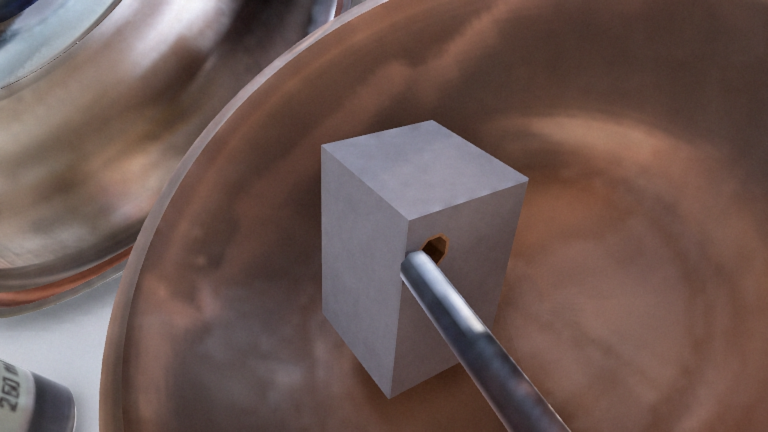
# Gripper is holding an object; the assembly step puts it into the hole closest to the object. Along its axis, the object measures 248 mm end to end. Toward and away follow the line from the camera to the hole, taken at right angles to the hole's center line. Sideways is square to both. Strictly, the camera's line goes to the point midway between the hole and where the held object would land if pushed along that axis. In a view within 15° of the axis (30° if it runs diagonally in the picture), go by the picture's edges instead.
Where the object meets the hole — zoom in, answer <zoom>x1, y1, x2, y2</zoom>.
<zoom>310, 190, 480, 360</zoom>
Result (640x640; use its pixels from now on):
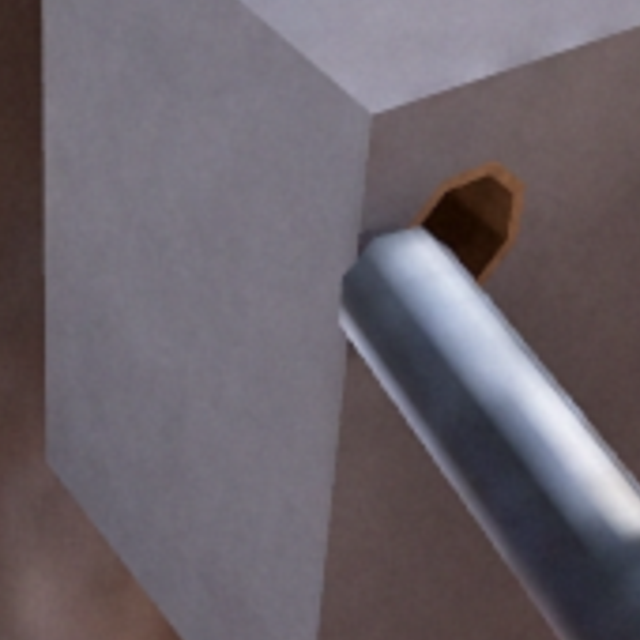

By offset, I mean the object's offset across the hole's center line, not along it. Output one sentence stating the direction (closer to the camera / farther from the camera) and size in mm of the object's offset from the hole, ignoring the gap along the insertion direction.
The object is 4.3 mm closer to the camera.

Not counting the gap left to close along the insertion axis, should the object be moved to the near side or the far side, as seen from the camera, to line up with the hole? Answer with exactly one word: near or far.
far

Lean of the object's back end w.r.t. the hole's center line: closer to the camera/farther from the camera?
Closer
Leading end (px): (392, 282)
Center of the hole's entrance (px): (459, 239)
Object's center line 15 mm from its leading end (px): (498, 425)
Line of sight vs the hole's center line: 54°
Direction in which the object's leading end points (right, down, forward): [-0.34, -0.44, 0.83]
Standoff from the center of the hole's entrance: 1.5 mm
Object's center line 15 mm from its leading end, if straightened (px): (549, 431)
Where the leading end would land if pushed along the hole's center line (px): (377, 269)
